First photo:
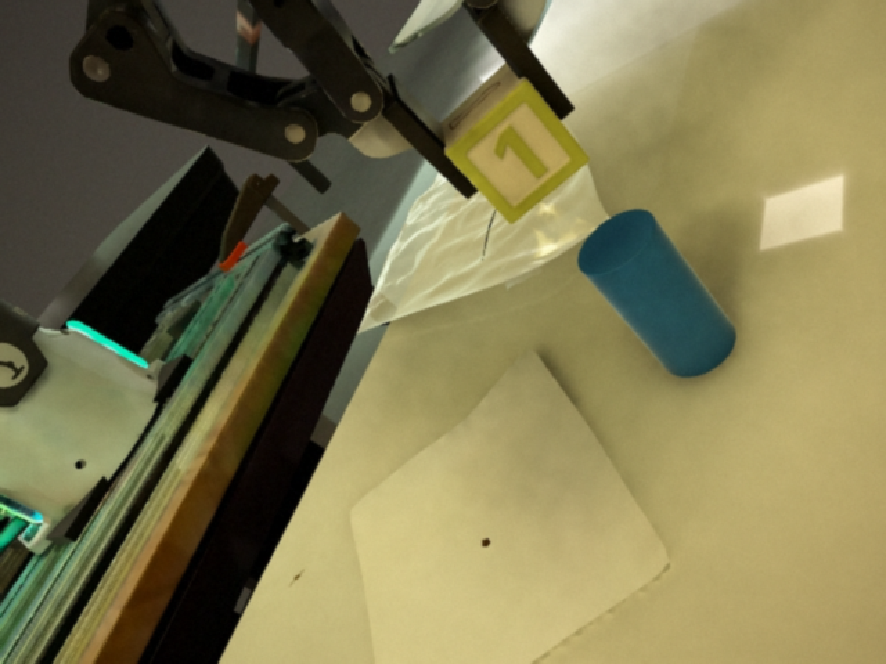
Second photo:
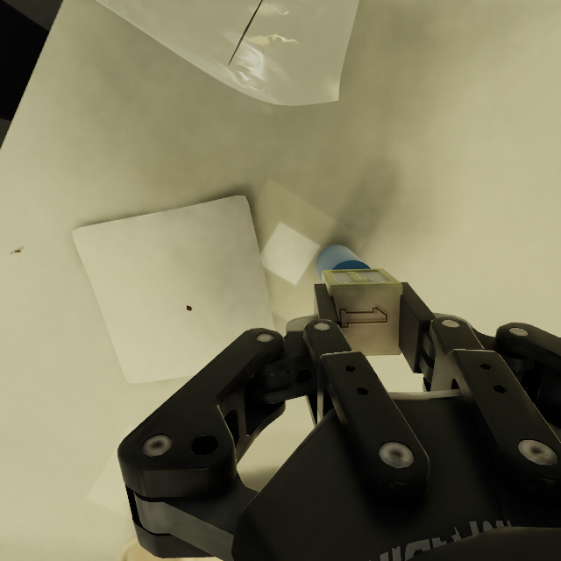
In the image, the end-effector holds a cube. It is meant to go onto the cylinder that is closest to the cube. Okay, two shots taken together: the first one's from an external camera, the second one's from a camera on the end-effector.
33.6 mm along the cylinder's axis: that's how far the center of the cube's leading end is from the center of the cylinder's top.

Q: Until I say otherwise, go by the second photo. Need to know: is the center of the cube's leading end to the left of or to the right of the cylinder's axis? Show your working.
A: Leading end at [353, 300], cylinder at [351, 285]
Gap along the axis ≈ 33.6 mm
Pushed straight on, it lands at [341, 282]
Its miss has a component of 9.7 px to the left
Scale that way ≈ 1.78 px/mm
Offset = 9.7 / 1.78 = 5.4 mm
=> left
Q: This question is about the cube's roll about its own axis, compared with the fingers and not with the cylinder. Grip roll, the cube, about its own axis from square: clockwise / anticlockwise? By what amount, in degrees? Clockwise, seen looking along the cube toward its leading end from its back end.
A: anticlockwise, 1°
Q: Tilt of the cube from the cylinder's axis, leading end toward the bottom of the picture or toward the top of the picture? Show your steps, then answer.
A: Leading end at [353, 300]
30 mm back along its center line: [366, 319]
If it were straight, that would be at [367, 321]
The difference has a component of 2.0 px toward the top of the picture
At about 2.36 px/mm, that's 2.0 / 2.36 = 0.8 mm
Its back end leans asin(0.8 / 30) = 2° that way, so its leading end points toward the bottom of the picture
=> down
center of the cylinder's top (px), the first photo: [614, 240]
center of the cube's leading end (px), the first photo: [540, 177]
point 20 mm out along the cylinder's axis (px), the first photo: [580, 198]
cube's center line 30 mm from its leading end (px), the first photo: [478, 104]
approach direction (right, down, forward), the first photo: [0.65, 0.60, 0.46]
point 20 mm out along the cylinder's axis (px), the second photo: [358, 295]
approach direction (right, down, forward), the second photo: [-0.01, -0.24, 0.97]
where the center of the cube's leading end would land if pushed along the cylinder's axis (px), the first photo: [598, 248]
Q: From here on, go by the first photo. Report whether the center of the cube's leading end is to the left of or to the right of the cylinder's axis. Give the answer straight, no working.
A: left
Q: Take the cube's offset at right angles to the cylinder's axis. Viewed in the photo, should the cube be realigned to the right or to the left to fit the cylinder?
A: Right
